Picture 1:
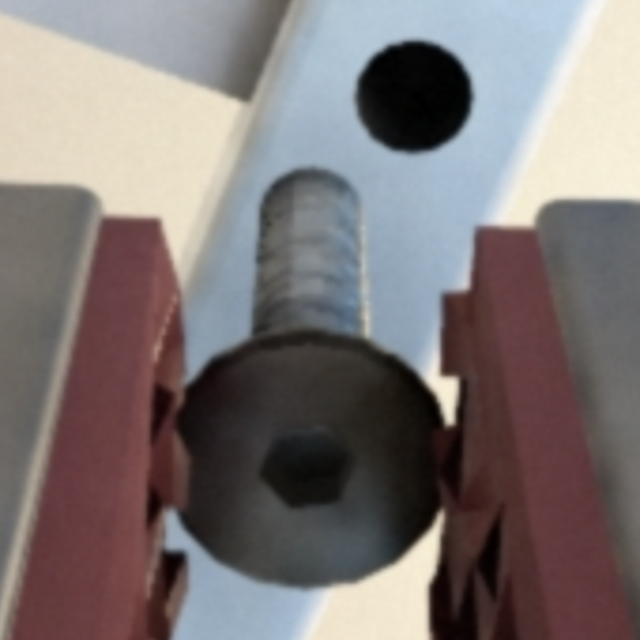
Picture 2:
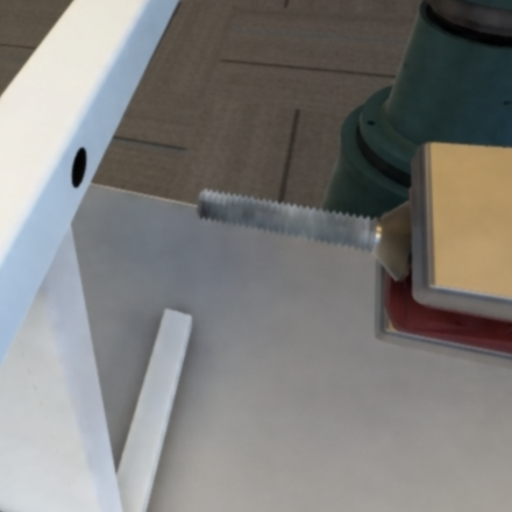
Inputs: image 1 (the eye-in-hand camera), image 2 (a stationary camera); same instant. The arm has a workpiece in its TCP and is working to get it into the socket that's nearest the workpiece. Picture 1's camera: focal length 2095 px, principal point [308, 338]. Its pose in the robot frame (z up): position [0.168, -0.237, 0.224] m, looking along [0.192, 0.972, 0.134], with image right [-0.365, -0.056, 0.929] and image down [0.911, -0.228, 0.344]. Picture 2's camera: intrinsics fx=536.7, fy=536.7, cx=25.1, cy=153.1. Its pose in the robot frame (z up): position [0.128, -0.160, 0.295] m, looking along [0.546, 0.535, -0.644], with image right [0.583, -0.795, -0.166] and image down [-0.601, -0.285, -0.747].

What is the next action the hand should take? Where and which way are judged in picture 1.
Move the workpiece 5.2 mm to the right. Then push it straight in.
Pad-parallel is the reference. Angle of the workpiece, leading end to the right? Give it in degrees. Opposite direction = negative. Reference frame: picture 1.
0
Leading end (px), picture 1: [311, 211]
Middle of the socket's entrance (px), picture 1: [413, 97]
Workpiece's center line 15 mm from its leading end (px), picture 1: [309, 342]
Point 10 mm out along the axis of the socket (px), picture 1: [418, 159]
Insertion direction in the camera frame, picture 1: [0.02, -0.41, 0.91]
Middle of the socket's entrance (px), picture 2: [79, 167]
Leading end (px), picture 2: [199, 203]
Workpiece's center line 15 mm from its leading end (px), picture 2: [313, 224]
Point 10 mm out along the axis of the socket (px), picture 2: [143, 178]
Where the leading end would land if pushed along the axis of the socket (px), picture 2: [85, 182]
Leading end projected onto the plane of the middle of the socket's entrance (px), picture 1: [318, 94]
